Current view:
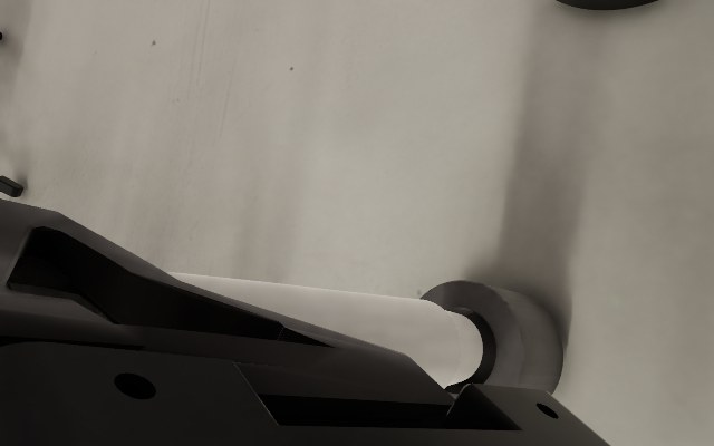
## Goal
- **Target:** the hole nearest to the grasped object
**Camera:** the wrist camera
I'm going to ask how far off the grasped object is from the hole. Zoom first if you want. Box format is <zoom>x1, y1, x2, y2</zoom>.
<zoom>350, 236, 560, 446</zoom>
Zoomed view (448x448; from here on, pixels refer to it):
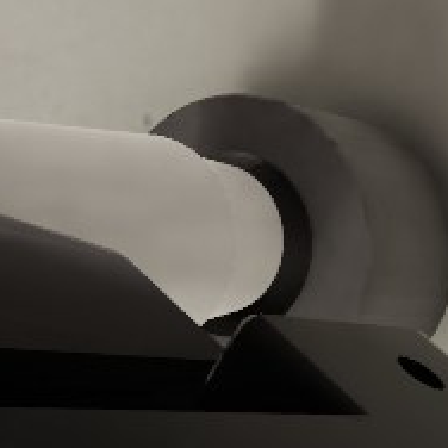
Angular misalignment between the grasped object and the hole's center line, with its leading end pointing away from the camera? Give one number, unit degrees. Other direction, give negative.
0
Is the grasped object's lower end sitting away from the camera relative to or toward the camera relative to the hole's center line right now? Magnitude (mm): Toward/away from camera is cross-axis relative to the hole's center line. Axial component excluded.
Toward, 5.8 mm
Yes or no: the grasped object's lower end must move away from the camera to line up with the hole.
Yes
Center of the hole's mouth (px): (228, 243)
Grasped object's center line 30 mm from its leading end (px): (120, 239)
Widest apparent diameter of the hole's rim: 185 px
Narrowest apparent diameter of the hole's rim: 161 px
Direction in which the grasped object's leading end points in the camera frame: [0.60, 0.13, 0.79]
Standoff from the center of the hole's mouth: 13.5 mm
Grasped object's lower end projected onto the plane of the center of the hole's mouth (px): (258, 241)
